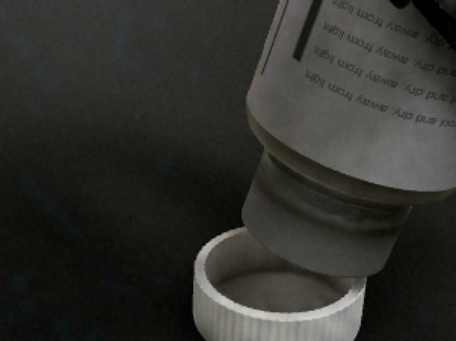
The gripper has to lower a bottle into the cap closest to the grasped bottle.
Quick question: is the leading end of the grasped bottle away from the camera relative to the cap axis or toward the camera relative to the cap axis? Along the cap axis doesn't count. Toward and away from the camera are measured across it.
Away
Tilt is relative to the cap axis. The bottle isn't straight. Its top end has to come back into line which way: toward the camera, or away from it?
toward
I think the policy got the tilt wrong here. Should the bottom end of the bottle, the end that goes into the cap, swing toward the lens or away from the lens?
away
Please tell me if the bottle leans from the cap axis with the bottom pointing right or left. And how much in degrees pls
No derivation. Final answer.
15 degrees left
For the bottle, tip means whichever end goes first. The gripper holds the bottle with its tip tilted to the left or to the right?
The tip is tilted to the left.
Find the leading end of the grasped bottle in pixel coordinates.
(313, 234)
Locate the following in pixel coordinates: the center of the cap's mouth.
(279, 268)
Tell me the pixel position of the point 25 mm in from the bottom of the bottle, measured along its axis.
(353, 138)
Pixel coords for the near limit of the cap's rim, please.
(274, 313)
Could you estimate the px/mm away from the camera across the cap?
2.4
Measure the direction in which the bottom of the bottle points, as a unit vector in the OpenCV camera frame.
[-0.25, 0.81, 0.53]
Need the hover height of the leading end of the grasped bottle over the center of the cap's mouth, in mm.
7.6
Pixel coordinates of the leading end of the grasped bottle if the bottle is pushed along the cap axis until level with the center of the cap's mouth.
(311, 261)
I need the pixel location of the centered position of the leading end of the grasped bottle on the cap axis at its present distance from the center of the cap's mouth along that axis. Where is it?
(281, 241)
